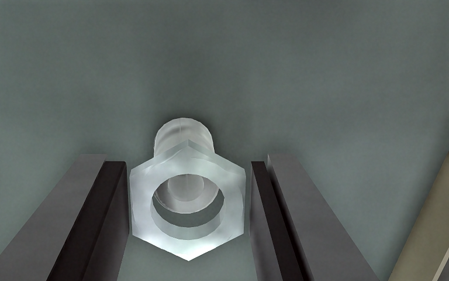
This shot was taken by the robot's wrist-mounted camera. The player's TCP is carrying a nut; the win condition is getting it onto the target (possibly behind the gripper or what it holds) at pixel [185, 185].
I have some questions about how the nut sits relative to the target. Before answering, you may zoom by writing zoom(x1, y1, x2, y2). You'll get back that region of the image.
zoom(110, 80, 290, 260)
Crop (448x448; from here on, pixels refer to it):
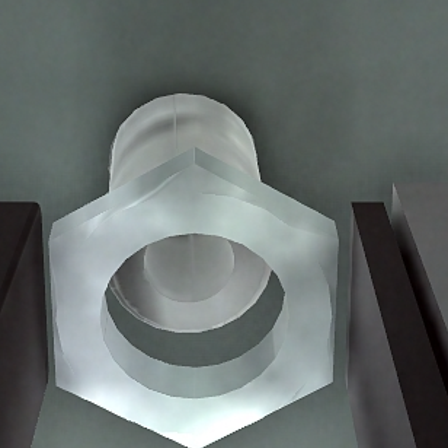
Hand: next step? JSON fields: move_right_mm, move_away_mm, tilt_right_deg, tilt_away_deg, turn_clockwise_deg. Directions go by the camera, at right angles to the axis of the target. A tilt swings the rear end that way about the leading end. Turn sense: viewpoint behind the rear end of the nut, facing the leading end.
{"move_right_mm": -0.3, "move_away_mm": -1.0, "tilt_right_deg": 2, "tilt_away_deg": -1, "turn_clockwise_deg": 0}
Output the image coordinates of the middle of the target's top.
(188, 262)
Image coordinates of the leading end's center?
(195, 289)
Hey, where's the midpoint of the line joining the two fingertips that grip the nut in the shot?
(195, 288)
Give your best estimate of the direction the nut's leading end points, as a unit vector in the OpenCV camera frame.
[-0.06, -0.38, 0.92]
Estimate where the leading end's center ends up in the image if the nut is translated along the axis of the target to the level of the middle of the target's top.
(194, 275)
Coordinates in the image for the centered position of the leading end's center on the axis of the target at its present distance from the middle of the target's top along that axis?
(189, 275)
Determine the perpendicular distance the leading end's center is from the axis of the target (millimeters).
1.0 mm
